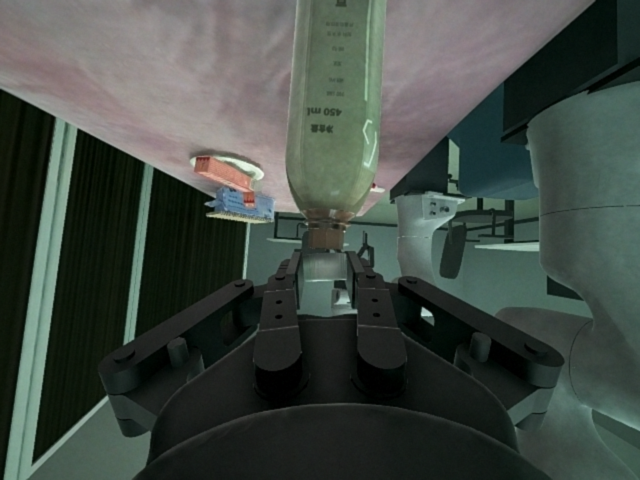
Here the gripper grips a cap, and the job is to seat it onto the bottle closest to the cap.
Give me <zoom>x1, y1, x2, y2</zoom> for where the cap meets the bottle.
<zoom>270, 200, 370, 300</zoom>
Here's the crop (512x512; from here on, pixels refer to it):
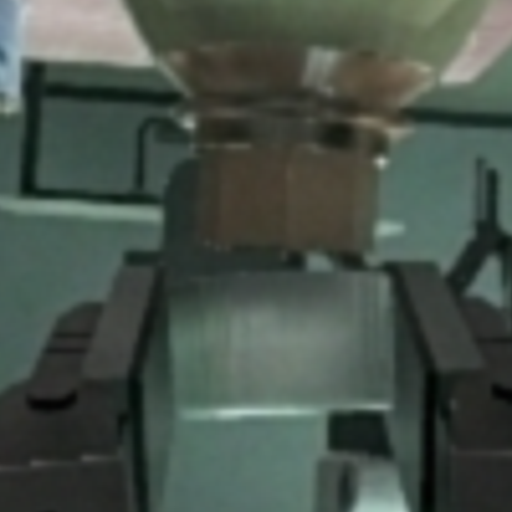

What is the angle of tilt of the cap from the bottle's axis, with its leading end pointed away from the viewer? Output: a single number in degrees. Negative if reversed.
+7

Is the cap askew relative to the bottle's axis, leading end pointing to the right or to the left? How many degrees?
6° left

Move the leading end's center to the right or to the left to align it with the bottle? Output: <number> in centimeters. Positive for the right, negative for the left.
+0.03

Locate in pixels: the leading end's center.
(279, 283)

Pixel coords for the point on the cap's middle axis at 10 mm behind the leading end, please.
(283, 362)

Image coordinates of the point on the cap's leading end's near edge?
(279, 270)

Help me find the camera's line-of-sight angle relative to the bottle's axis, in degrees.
89

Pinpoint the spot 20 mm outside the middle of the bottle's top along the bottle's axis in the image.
(274, 403)

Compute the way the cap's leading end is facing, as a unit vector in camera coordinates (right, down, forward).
[-0.04, -0.98, 0.18]

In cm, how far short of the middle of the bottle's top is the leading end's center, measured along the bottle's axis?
0.44 cm

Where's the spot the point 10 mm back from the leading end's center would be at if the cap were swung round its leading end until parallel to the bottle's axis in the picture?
(274, 361)

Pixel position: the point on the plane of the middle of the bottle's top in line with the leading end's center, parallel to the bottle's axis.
(282, 249)
